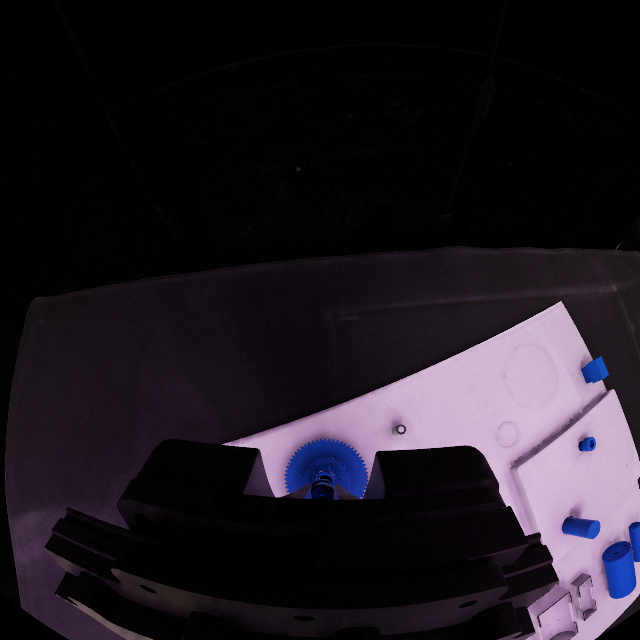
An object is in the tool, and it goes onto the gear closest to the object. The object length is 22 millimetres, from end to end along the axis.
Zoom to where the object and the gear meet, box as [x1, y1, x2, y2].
[290, 440, 390, 540]
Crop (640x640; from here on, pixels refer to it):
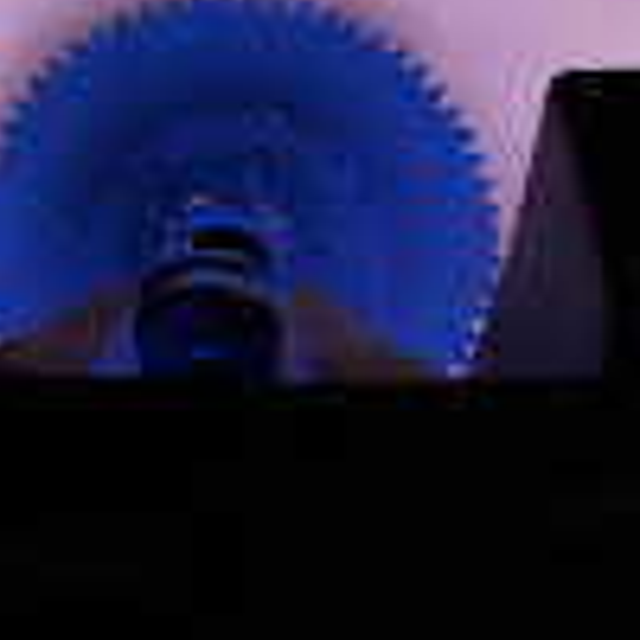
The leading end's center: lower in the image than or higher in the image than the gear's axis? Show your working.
Leading end at (209, 329), gear at (220, 273)
Gap along the axis ≈ 32.2 mm
Pushed straight on, it lands at (218, 293)
Its miss has a component of 19.6 px down in the image
Scale that way ≈ 9.56 px/mm
Offset = 19.6 / 9.56 = 2.1 mm
So: lower
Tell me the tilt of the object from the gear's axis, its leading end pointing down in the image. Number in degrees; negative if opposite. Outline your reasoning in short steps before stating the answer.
Leading end at (209, 329)
20 mm back along its center line: (204, 377)
If it were straight, that would be at (201, 358)
The difference has a component of 18.4 px down in the image
At about 12.6 px/mm, that's 18.4 / 12.6 = 1.5 mm
Its rear end leans asin(1.5 / 20) = 4° that way, so its leading end points up in the image
So: -4
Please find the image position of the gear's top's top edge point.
(220, 199)
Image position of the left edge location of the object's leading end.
(123, 328)
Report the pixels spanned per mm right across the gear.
10.0
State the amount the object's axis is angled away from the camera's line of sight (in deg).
11°
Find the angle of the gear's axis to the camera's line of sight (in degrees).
5°
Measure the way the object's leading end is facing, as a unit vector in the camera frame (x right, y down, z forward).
[0.03, 0.34, 0.94]
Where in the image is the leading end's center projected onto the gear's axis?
(211, 305)
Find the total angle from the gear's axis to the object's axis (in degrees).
4°
